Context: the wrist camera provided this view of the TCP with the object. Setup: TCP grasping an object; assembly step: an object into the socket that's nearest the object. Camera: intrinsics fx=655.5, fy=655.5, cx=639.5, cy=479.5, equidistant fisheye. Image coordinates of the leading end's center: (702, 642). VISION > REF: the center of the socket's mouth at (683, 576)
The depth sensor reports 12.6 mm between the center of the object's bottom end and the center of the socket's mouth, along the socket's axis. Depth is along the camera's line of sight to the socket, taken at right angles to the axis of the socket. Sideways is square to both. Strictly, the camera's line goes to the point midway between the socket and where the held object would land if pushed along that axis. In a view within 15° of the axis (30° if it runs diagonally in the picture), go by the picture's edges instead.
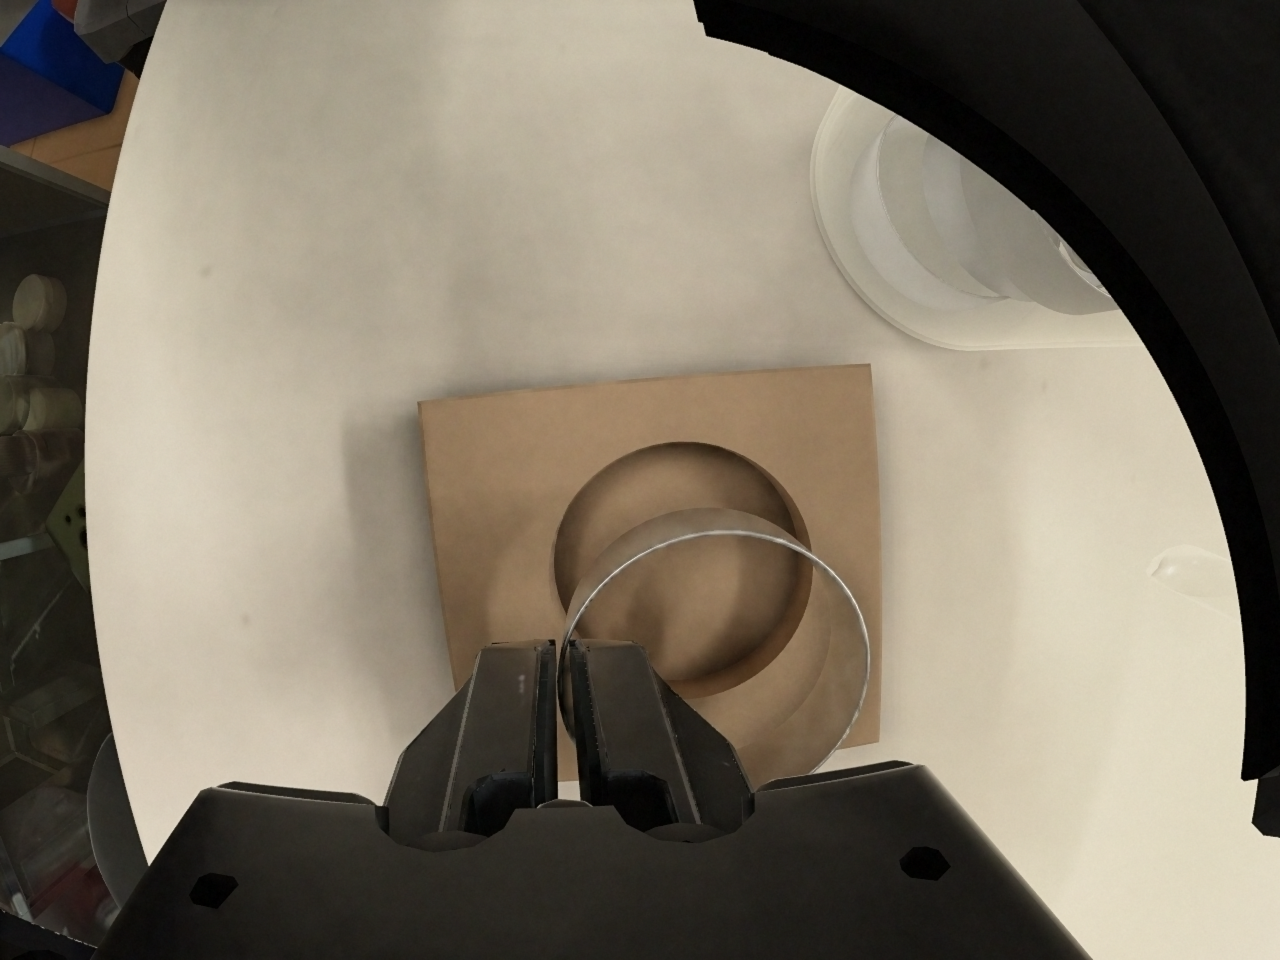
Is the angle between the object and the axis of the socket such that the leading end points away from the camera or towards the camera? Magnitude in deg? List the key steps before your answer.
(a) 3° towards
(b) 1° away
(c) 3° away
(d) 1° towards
Leading end at (702, 642)
10 mm back along its center line: (711, 666)
If it were straight, that would be at (710, 663)
The difference has a component of 3.4 px away from the camera
At about 5.8 px/mm, that's 3.4 / 5.8 = 0.6 mm
Its tail end leans asin(0.6 / 10) = 3° that way, so its leading end points towards the camera
Final answer: a

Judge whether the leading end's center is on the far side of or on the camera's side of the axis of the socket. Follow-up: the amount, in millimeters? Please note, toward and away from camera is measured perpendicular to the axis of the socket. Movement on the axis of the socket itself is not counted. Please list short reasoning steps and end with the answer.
Leading end at (702, 642), socket at (683, 576)
Gap along the axis ≈ 12.6 mm
Pushed straight in, it lands at (694, 621)
Its miss has a component of 45.6 px away from the camera
Scale that way ≈ 5.06 px/mm
Offset = 45.6 / 5.06 = 9.0 mm
Final answer: Far side, 9.0 mm
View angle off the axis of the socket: 14°
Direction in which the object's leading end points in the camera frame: [-0.05, -0.14, 0.99]
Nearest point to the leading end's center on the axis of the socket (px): (690, 593)
